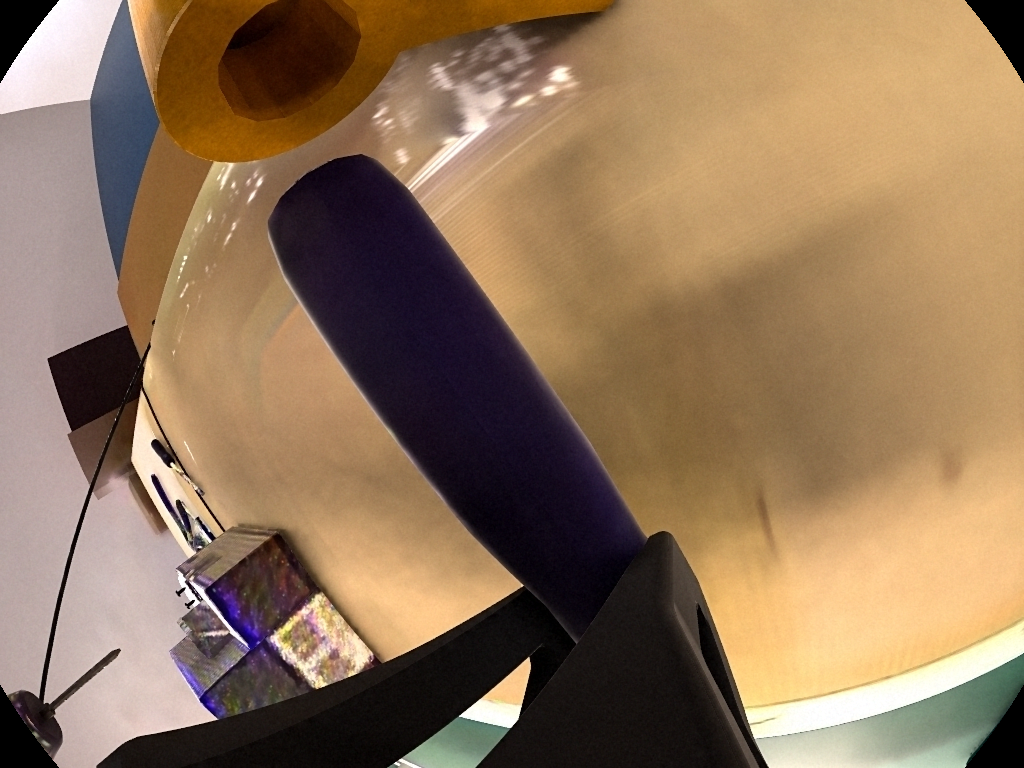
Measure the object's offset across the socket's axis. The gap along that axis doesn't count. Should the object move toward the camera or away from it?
toward

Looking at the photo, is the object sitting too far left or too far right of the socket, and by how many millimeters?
Too far left, 8 mm

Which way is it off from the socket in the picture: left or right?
Left

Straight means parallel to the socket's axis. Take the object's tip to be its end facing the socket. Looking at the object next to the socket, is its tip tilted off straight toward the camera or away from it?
Its tip is tilted off toward the camera.
